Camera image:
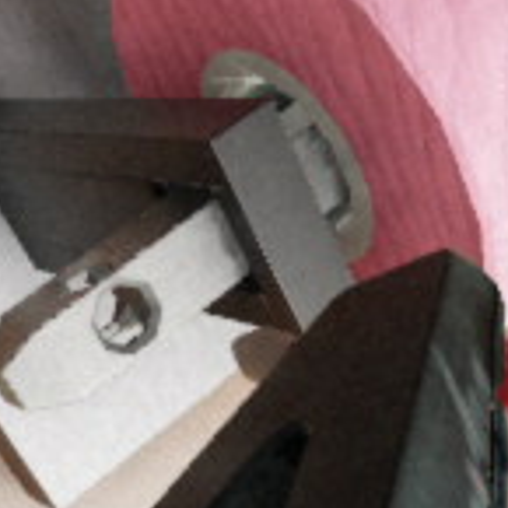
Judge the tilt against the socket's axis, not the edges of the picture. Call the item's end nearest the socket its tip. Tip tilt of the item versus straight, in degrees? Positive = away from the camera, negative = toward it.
+12°
